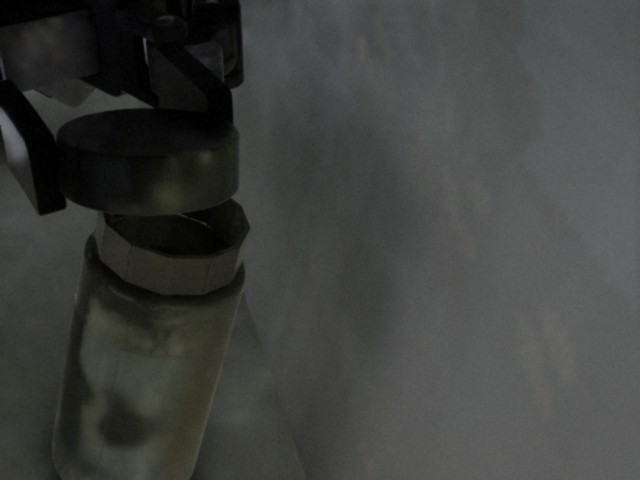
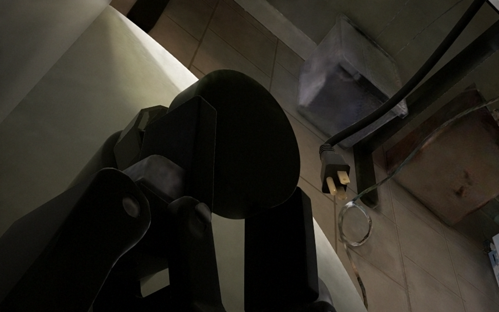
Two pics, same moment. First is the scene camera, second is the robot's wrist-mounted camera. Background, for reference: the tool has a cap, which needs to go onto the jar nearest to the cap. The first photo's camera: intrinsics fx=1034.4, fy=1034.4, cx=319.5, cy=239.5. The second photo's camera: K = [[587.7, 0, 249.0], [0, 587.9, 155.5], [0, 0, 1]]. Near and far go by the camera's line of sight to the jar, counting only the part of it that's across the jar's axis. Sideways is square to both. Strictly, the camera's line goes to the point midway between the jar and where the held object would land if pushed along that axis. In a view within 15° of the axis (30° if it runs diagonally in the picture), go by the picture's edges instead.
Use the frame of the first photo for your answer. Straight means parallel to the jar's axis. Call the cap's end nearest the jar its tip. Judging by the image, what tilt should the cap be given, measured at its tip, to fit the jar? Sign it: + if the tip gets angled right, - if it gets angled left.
-11°
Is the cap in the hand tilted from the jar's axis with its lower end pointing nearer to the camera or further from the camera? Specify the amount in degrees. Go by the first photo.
12° nearer
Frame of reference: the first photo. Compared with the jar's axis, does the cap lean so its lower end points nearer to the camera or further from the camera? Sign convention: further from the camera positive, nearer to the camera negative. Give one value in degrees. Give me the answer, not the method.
-12
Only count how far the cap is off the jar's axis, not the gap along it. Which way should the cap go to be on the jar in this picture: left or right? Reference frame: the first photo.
right
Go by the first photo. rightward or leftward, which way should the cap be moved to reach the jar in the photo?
rightward
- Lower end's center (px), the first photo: (150, 185)
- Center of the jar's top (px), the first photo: (176, 214)
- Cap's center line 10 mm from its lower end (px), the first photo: (149, 147)
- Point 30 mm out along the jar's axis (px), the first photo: (197, 112)
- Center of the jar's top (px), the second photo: (186, 151)
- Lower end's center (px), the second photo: (220, 152)
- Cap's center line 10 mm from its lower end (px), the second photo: (241, 140)
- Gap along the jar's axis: 7.7 mm
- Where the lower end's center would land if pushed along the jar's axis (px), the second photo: (205, 167)
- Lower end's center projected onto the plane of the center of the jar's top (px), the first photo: (145, 211)
